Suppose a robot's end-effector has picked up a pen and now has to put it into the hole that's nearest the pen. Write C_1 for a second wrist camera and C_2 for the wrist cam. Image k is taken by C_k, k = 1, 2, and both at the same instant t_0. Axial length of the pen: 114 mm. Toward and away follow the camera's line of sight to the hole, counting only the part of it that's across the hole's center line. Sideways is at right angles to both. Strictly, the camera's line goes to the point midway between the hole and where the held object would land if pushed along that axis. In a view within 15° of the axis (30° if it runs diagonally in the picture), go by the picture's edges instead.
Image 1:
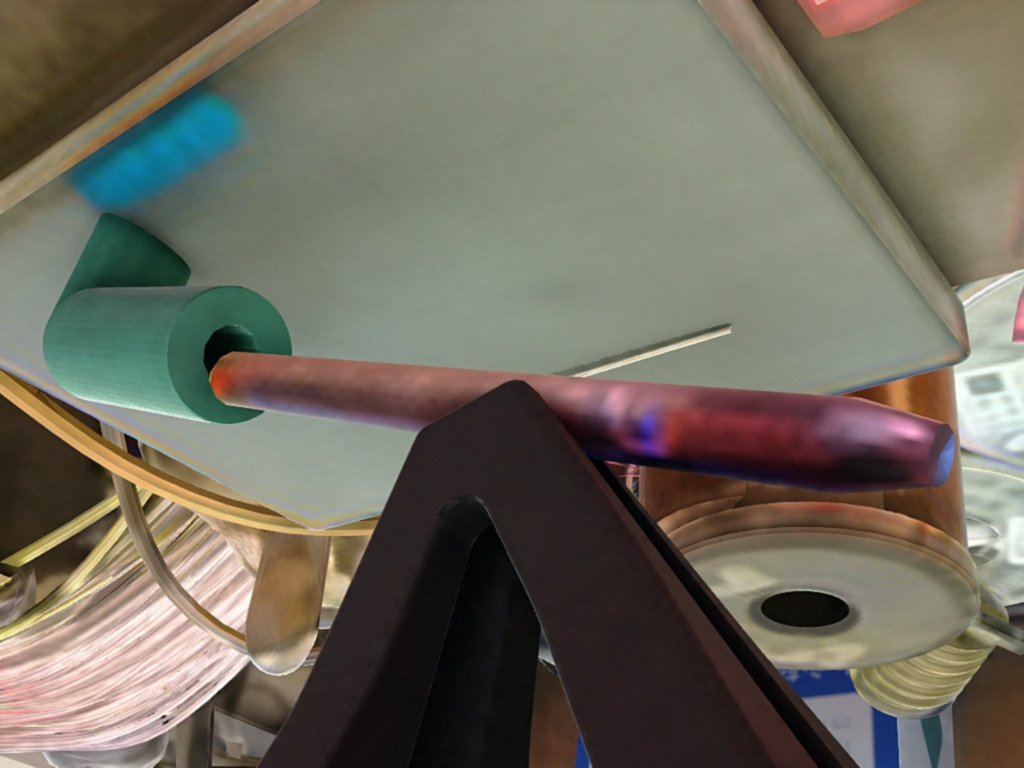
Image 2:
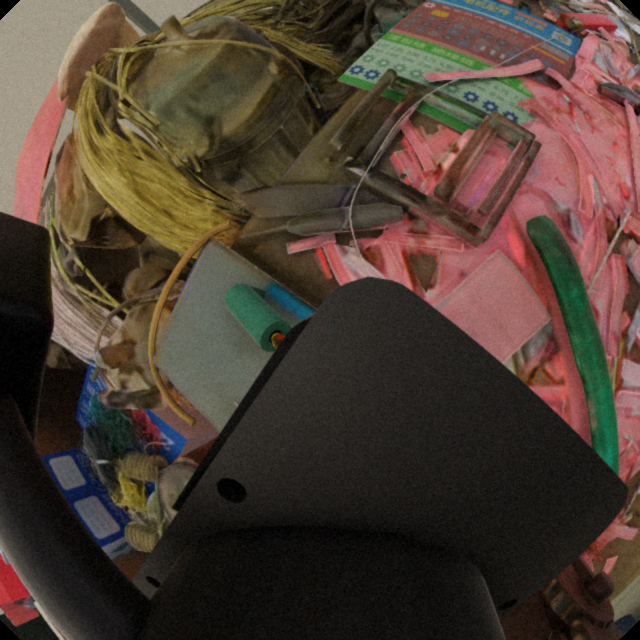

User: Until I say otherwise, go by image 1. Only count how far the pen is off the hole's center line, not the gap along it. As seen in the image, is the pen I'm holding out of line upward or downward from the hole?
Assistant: downward
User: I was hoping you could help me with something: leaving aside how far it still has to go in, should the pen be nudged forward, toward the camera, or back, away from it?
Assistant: back
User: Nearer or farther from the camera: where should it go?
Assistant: farther
